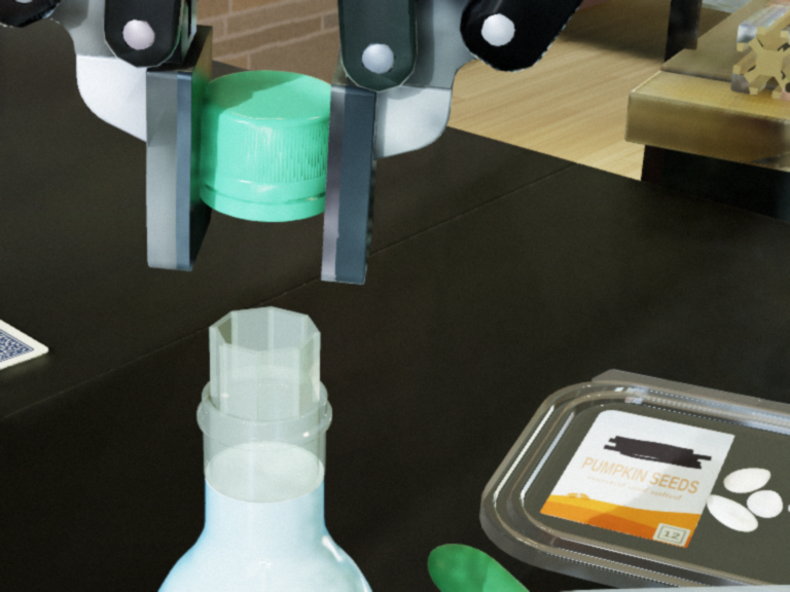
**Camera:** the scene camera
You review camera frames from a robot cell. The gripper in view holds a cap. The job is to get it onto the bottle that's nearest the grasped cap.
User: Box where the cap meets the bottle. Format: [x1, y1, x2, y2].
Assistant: [80, 70, 500, 490]
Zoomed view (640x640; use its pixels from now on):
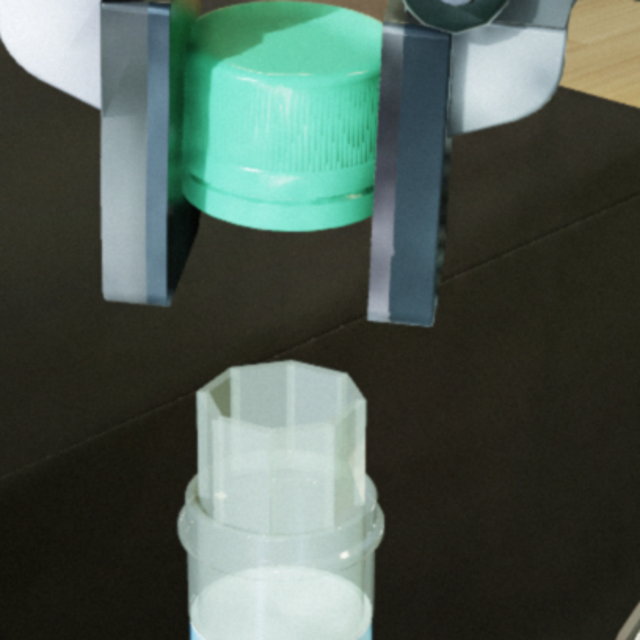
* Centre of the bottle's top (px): (281, 396)
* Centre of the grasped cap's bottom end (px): (287, 184)
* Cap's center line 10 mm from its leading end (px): (289, 105)
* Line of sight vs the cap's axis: 65°
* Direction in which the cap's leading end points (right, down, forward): [-0.07, 0.87, 0.48]
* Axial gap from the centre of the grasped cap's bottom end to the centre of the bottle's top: 29.4 mm
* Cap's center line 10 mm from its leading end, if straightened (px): (287, 103)
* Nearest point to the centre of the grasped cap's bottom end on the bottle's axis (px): (281, 172)
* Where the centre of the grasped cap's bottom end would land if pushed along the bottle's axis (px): (287, 410)
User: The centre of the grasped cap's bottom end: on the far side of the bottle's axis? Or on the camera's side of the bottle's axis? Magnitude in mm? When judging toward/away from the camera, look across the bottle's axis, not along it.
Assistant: 4.1 mm to the camera's side
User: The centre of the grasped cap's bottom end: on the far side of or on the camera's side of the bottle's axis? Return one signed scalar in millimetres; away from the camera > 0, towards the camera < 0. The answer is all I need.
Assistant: -4.1
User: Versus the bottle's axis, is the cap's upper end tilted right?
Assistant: Yes
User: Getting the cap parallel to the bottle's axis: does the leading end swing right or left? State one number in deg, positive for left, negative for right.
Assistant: -2
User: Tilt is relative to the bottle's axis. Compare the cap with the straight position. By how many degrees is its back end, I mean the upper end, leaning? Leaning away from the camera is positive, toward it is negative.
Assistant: -4°
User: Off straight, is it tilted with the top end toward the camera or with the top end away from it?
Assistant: Top toward
